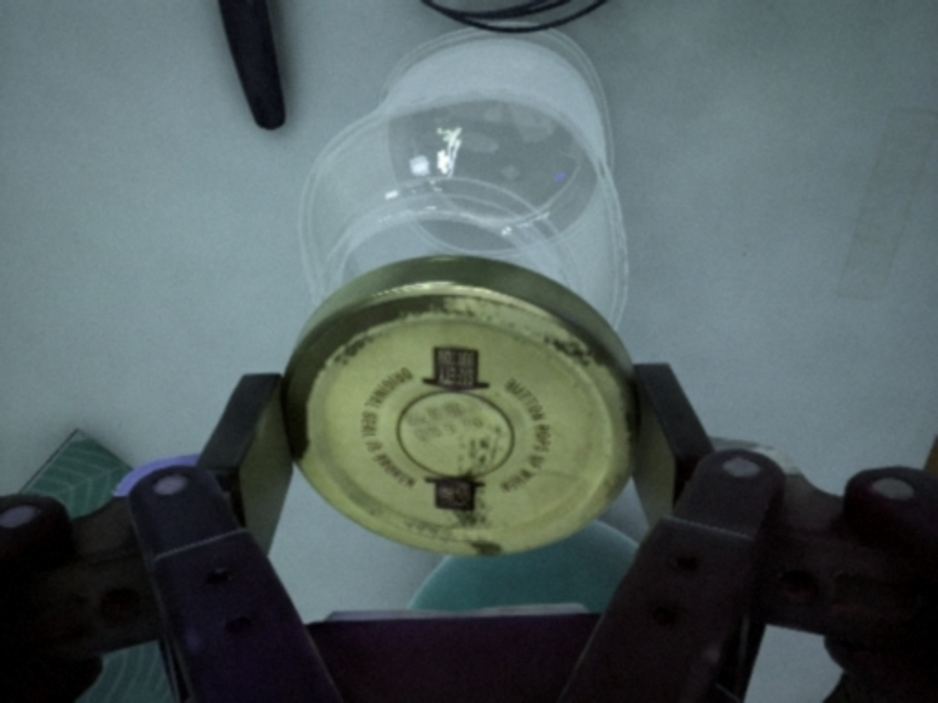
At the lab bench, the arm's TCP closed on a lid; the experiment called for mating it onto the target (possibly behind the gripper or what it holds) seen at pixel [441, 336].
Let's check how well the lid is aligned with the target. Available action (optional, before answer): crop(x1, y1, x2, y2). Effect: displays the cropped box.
crop(200, 130, 740, 670)
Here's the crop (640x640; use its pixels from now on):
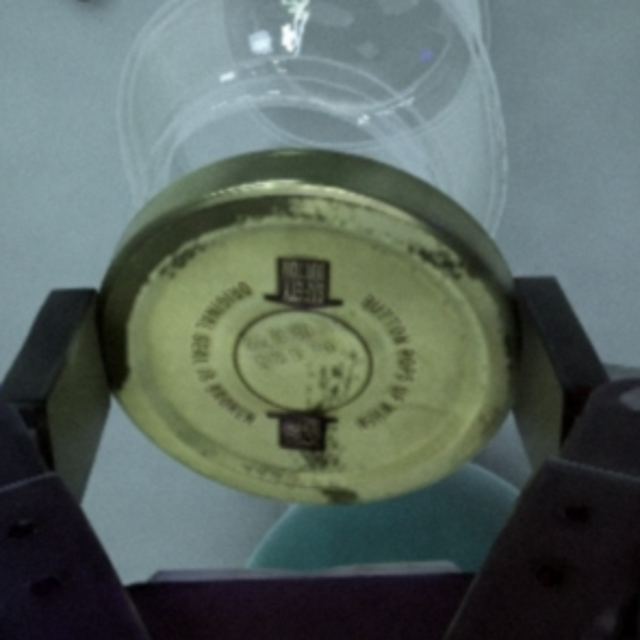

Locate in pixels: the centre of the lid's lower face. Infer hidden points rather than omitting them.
[311, 325]

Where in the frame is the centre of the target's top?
[286, 244]

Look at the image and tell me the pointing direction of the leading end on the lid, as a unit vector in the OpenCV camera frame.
[0.10, -0.60, 0.80]

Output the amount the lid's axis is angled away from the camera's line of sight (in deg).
41°

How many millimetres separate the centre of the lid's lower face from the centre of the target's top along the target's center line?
27 mm

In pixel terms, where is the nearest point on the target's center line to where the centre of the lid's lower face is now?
[264, 319]

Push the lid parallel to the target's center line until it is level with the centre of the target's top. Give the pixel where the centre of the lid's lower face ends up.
[326, 249]

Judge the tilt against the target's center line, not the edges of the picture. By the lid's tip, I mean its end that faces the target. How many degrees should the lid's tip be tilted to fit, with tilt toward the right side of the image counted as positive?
2°

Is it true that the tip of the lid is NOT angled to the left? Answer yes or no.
no

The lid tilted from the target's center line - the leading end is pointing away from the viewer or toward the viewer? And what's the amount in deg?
toward, 8°

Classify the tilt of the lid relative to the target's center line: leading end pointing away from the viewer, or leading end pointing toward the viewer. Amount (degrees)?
toward, 8°
